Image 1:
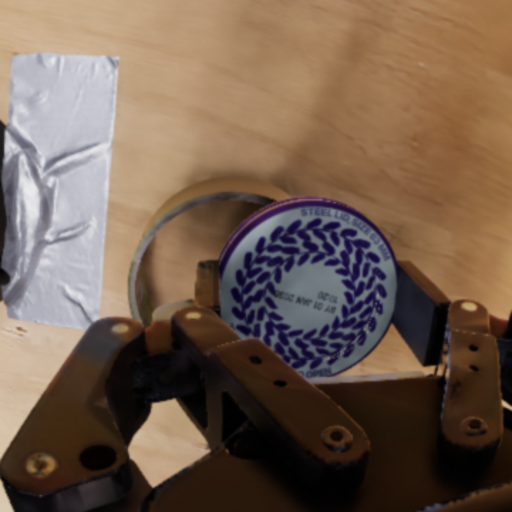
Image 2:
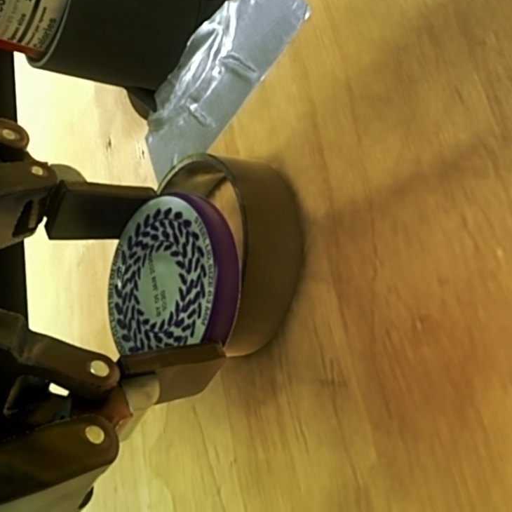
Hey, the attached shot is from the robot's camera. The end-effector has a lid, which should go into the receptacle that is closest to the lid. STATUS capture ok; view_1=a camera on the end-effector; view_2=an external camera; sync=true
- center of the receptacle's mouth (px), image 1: [231, 296]
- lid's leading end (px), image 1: [305, 289]
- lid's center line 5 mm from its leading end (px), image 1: [308, 294]
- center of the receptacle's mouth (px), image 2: [187, 255]
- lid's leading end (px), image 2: [178, 287]
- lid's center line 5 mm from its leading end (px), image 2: [166, 286]
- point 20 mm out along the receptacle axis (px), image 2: [142, 251]
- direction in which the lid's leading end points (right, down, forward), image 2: [0.71, 0.13, 0.70]
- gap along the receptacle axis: 18.3 mm
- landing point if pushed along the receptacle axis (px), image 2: [221, 289]
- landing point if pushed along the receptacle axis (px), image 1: [299, 271]

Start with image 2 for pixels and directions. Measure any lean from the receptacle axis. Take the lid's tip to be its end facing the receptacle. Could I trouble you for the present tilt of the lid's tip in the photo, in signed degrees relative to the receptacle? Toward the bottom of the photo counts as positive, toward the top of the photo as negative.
+2°

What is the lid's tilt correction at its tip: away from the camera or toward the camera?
The tip needs 5° toward the camera.

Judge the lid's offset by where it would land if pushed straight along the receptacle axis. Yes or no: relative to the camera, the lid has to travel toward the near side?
No

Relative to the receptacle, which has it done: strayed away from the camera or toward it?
toward
